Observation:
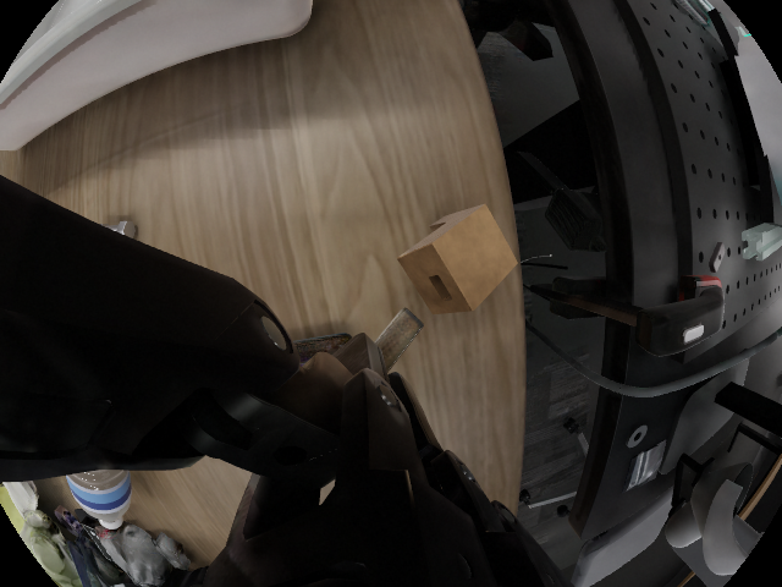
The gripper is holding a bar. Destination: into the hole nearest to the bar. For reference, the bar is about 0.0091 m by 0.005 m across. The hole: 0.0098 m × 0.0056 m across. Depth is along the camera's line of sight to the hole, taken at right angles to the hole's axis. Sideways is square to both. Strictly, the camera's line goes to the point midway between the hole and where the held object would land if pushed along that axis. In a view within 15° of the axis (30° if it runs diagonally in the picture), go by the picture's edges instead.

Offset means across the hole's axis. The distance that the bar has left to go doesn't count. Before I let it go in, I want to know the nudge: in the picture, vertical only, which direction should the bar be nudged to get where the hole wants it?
Up
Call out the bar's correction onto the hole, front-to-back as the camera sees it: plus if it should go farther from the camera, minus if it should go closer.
-10 mm
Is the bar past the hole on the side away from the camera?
Yes
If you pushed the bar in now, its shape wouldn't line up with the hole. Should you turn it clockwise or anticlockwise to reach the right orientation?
Turn it clockwise.
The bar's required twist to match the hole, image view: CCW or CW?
CW
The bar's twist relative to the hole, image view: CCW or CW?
CCW
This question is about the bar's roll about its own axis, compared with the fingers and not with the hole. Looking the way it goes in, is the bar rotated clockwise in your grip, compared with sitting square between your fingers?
No
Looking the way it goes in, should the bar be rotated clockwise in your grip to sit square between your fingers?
Yes
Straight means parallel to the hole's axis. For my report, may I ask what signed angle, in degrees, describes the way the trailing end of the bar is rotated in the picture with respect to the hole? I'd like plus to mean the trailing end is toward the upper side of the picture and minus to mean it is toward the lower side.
-9°
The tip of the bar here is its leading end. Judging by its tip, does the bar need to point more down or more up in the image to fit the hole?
down
